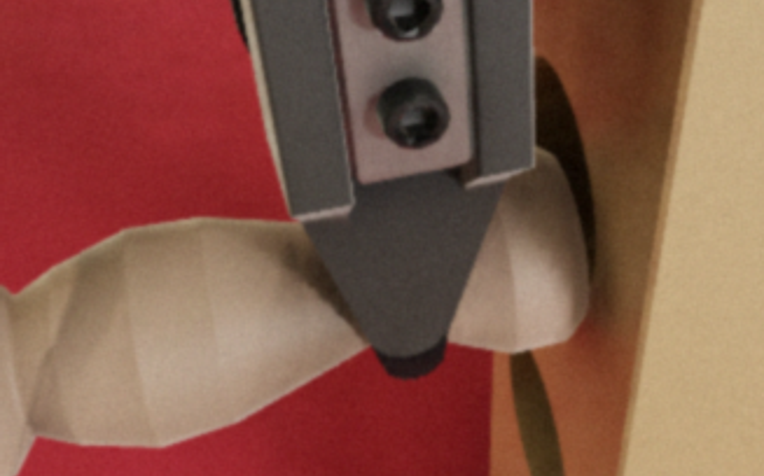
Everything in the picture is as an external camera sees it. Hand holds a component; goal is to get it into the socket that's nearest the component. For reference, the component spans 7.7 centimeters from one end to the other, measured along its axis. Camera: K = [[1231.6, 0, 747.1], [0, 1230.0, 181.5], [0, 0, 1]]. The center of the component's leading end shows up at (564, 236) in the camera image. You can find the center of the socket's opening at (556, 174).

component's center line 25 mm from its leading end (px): (335, 278)
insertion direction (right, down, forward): [0.91, -0.16, 0.38]
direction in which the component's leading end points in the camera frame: [0.92, -0.17, 0.36]
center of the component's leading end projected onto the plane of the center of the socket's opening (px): (573, 234)

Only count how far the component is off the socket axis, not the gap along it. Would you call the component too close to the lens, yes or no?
Yes

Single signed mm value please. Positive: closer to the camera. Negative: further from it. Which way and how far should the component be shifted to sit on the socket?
-3

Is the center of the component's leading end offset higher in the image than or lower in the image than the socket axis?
lower

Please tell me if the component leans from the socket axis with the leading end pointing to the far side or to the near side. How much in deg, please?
1° to the near side
